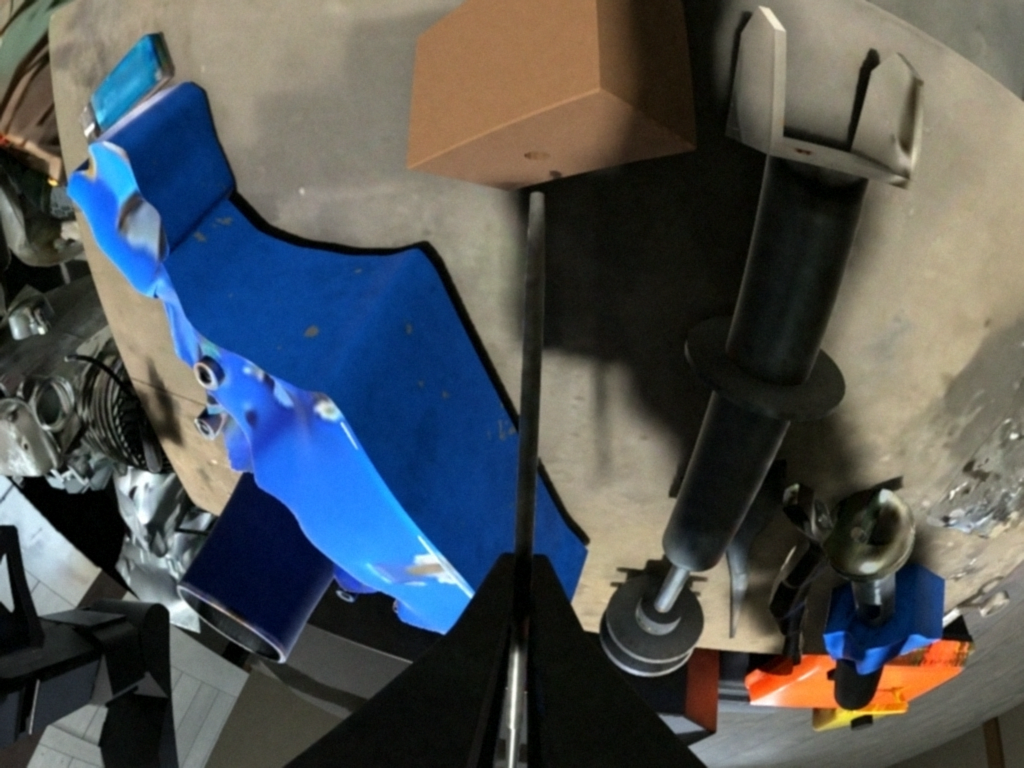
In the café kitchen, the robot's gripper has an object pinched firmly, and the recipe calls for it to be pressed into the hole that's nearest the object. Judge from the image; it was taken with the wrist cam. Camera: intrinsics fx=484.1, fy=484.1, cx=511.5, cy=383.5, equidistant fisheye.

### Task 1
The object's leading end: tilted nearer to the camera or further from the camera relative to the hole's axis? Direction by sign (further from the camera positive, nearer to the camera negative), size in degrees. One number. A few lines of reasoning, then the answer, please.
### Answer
Leading end at (537, 194)
50 mm back along its center line: (529, 422)
If it were straight, that would be at (532, 419)
The difference has a component of 4.5 px nearer to the camera
At about 0.94 px/mm, that's 4.5 / 0.94 = 4.8 mm
Its rear end leans asin(4.8 / 50) = 6° that way, so its leading end points further from the camera
=> 6

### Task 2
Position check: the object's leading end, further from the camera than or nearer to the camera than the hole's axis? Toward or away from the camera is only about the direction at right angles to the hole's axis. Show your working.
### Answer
Leading end at (537, 194), hole at (537, 155)
Gap along the axis ≈ 10.2 mm
Pushed straight in, it lands at (538, 152)
Its miss has a component of 3.6 px nearer to the camera
Scale that way ≈ 1.44 px/mm
Offset = 3.6 / 1.44 = 2.5 mm
=> Nearer

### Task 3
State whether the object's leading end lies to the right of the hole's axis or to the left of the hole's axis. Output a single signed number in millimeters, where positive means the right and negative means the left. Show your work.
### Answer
Leading end at (537, 194), hole at (537, 155)
Gap along the axis ≈ 10.2 mm
Pushed straight in, it lands at (538, 152)
Its miss has a component of 0.7 px to the right
Scale that way ≈ 4.42 px/mm
Offset = 0.7 / 4.42 = 0.2 mm
=> 0.2

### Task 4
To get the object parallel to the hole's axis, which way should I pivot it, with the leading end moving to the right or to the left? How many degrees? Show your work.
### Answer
Leading end at (537, 194)
50 mm back along its center line: (529, 422)
If it were straight, that would be at (532, 419)
The difference has a component of 2.8 px to the left
At about 4.59 px/mm, that's 2.8 / 4.59 = 0.6 mm
Its rear end leans asin(0.6 / 50) = 1° that way, so its leading end points to the right
=> Left, 1 degree

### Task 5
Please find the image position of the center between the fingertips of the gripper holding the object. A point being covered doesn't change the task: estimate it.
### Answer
(523, 572)

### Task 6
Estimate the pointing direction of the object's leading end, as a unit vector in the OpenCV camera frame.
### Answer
[0.04, -1.00, -0.03]

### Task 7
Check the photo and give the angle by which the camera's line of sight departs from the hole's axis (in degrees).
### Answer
70 degrees

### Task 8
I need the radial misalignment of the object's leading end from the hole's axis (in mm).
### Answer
2.5 mm
